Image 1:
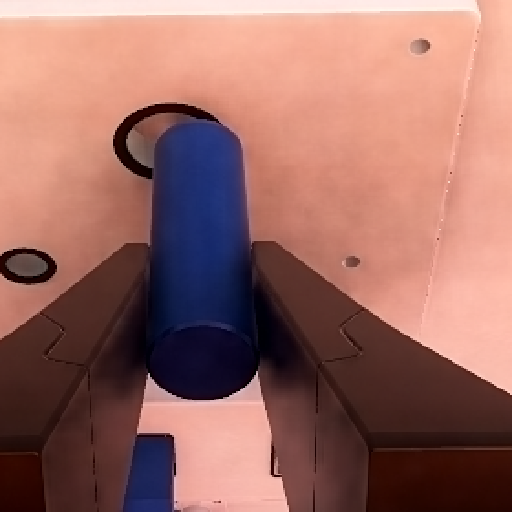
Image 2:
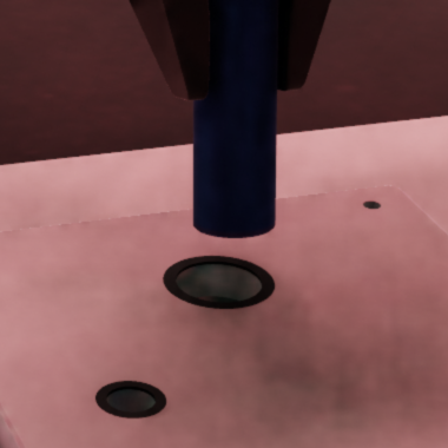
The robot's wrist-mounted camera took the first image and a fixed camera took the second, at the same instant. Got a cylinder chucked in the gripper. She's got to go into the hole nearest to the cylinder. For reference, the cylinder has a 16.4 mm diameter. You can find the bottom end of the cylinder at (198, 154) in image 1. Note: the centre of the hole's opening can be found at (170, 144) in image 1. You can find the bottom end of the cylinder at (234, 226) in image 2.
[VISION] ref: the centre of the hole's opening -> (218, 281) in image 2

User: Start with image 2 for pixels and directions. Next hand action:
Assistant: Tilt the cylinder's rear end 4 degrees right and 9 degrees towards the camera, pivoting on its leading end. Move the cylinder 2.2 mm left and 8.0 mm towards the camera. Then slide it straight in.
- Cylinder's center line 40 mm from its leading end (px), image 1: (201, 318)
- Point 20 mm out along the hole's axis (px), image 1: (169, 227)
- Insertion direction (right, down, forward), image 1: [0.01, -0.63, 0.78]
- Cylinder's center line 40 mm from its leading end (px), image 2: (235, 30)
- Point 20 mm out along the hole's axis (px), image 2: (225, 191)
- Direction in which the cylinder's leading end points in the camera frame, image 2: [0.03, 0.95, 0.31]
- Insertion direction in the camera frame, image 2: [-0.02, 0.89, 0.46]
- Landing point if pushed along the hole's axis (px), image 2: (231, 263)
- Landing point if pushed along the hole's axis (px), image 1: (197, 120)
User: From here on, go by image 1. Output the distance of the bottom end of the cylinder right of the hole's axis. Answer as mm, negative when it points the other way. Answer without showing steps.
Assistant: 5.1
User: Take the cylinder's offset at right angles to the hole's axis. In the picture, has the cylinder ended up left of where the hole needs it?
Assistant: No
